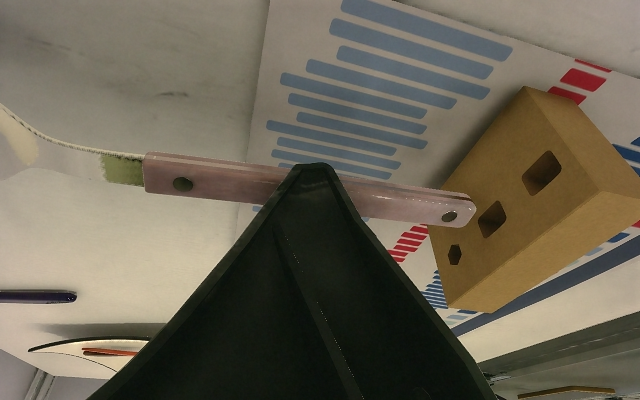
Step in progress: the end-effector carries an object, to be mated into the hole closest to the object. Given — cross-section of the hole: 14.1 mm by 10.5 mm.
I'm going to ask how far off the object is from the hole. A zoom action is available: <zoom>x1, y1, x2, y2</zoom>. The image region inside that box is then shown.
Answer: <zoom>320, 100, 540, 320</zoom>
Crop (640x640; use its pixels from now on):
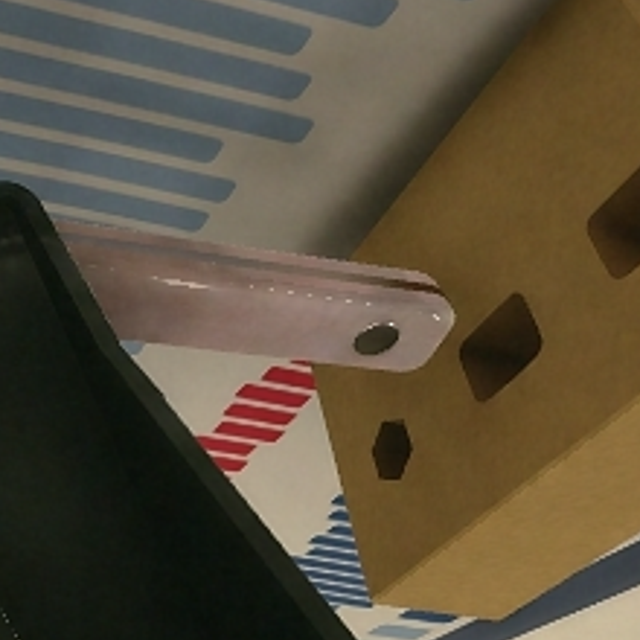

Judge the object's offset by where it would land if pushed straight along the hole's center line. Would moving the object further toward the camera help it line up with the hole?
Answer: No

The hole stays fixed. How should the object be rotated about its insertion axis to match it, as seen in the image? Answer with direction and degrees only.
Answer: clockwise 8 degrees

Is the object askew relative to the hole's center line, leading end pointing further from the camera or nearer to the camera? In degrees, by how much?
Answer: further, 2°

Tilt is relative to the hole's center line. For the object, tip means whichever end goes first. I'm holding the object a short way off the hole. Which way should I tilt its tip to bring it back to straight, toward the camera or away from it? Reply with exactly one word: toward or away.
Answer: toward

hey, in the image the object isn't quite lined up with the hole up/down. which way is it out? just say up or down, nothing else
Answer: up
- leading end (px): x=439, y=326
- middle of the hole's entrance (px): x=498, y=348
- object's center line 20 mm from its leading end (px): x=302, y=308
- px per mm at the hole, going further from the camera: 5.1
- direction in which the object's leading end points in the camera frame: [0.97, 0.12, 0.23]

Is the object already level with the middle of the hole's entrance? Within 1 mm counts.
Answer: no
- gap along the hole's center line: 10.4 mm
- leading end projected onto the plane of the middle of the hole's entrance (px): x=507, y=339
